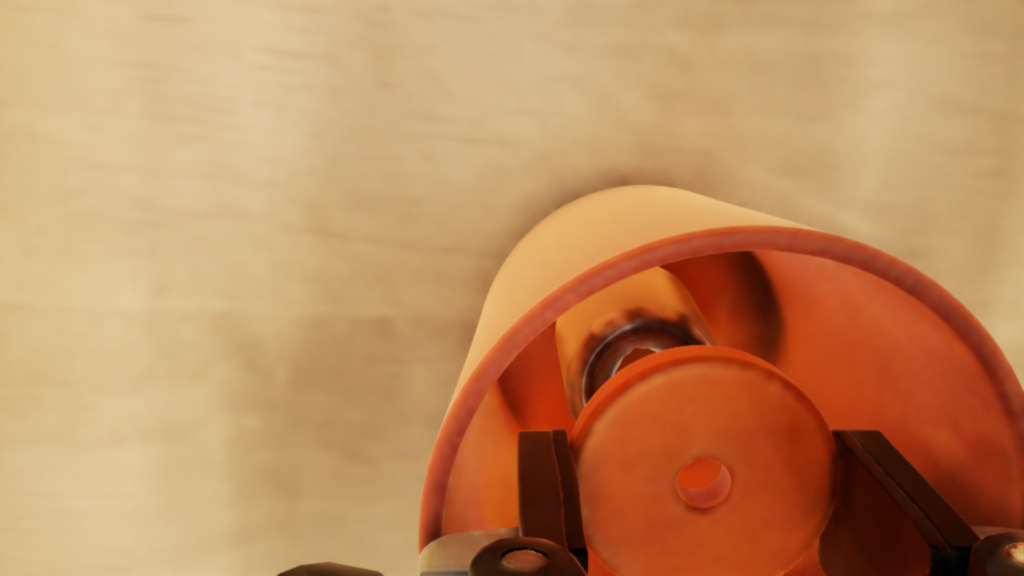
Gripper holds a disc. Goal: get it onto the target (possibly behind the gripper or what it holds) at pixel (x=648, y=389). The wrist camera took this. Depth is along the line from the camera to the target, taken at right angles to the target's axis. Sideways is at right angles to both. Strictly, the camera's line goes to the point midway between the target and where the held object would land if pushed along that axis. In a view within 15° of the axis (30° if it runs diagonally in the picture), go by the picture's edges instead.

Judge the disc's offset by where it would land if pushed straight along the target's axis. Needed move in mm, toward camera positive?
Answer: 2.1 mm
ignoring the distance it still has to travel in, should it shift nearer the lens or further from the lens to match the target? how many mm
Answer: nearer the lens, 2.1 mm
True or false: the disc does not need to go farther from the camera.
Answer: True
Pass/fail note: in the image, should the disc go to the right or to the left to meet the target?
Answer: To the left
